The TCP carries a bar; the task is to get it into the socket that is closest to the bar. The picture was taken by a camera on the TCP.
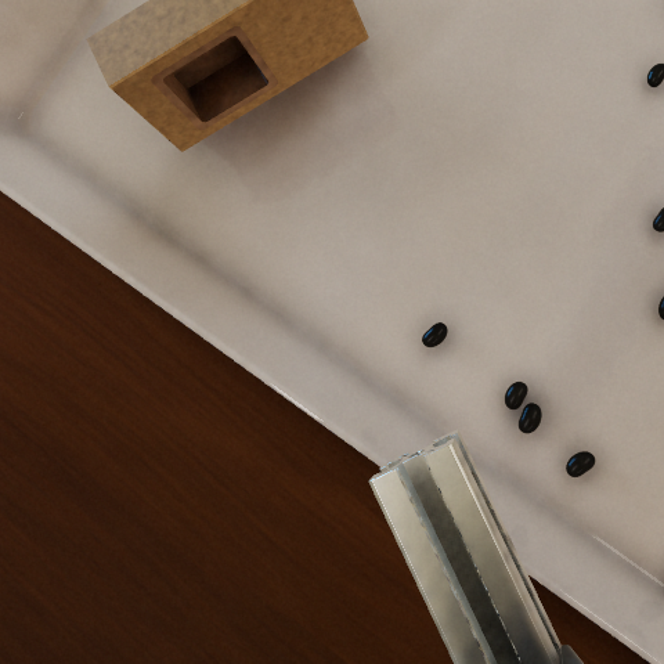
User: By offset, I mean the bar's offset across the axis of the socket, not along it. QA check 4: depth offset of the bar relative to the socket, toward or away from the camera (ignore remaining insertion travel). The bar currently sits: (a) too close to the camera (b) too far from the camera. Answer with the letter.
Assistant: a

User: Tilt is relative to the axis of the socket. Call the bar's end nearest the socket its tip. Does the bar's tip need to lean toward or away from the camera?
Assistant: It needs to lean away from the camera.

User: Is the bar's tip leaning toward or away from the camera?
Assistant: It's leaning toward the camera.

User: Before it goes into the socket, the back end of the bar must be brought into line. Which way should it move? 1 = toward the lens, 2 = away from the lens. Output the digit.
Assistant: 1
